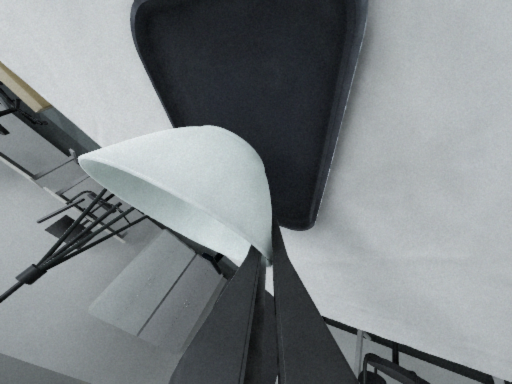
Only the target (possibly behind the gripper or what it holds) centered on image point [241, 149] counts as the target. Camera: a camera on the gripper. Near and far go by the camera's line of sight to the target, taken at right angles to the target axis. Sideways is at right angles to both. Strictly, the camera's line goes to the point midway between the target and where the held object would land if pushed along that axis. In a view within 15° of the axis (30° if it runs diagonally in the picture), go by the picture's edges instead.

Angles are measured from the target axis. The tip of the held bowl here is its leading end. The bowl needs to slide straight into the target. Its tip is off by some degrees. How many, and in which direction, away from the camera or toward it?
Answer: 6 degrees, toward the camera.

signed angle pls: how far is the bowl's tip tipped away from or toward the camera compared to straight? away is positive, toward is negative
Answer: -6°

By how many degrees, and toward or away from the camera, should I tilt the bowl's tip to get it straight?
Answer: 6 degrees, away from the camera.

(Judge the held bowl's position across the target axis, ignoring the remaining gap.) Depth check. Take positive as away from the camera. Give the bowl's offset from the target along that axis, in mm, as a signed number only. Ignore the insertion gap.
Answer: -11.1

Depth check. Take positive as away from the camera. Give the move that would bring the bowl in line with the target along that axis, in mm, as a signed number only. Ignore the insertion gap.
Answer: +11.1

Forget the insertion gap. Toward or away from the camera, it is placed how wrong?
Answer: Too much toward the camera

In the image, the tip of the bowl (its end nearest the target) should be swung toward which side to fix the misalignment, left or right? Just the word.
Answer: right
